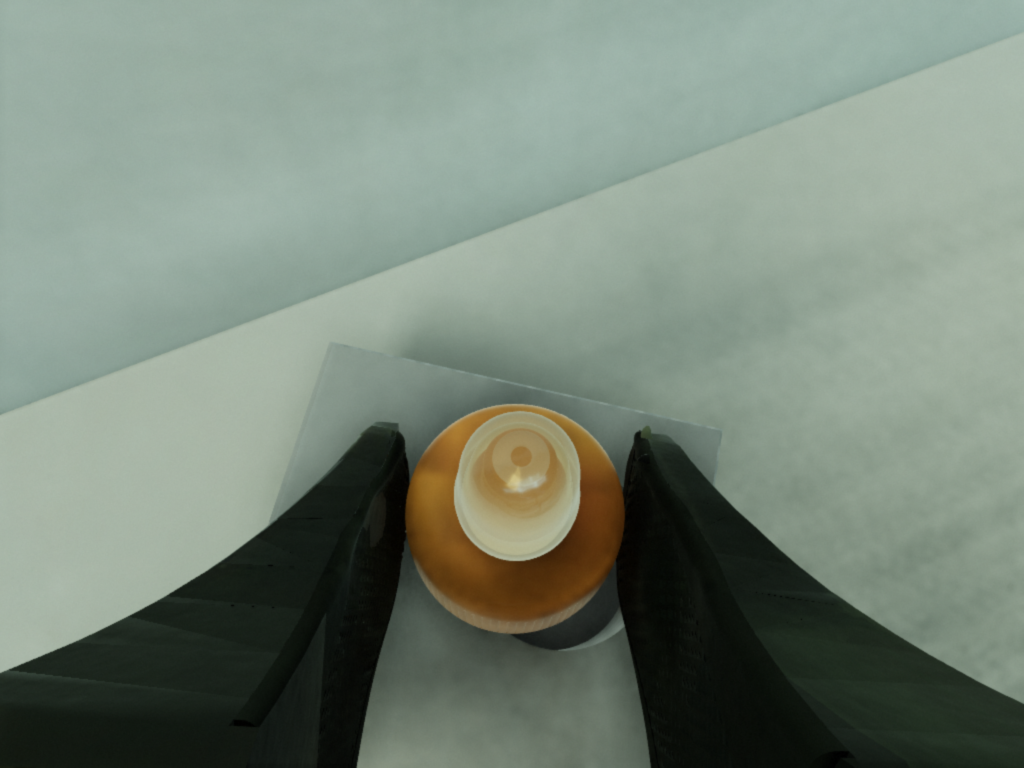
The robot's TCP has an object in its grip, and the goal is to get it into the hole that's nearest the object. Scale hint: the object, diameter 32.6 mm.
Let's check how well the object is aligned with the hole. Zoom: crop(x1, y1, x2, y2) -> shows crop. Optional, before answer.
crop(270, 268, 770, 768)
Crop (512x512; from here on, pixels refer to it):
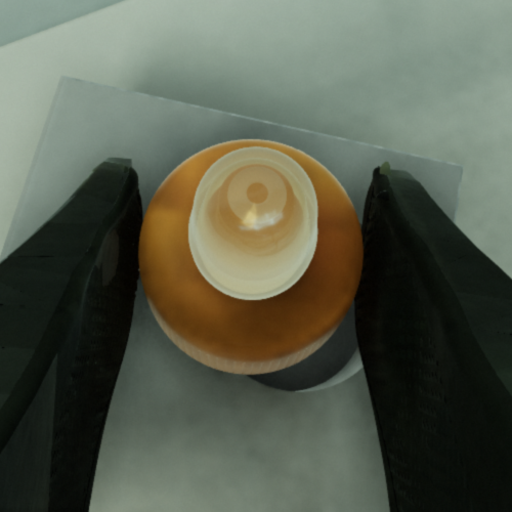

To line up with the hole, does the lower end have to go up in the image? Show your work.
Lower end at (249, 263), hole at (297, 290)
Gap along the axis ≈ 17.7 mm
Pushed straight in, it lands at (247, 279)
Its miss has a component of 11.7 px up in the image
Scale that way ≈ 5.76 px/mm
Offset = 11.7 / 5.76 = 2.0 mm
Answer: No

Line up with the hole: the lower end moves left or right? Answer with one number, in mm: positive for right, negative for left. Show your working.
Lower end at (249, 263), hole at (297, 290)
Gap along the axis ≈ 17.7 mm
Pushed straight in, it lands at (247, 279)
Its miss has a component of 50.6 px left
Scale that way ≈ 5.67 px/mm
Offset = 50.6 / 5.67 = 8.9 mm
Answer: 8.9

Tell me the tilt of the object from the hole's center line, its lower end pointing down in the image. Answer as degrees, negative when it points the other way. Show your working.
Lower end at (249, 263)
30 mm back along its center line: (251, 219)
If it were straight, that would be at (254, 224)
The difference has a component of 5.8 px up in the image
At about 8.34 px/mm, that's 5.8 / 8.34 = 0.7 mm
Its tail end leans asin(0.7 / 30) = 1° that way, so its lower end points down in the image
Answer: 1

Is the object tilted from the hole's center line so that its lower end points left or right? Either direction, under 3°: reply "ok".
ok
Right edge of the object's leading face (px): (354, 263)
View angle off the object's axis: 10°
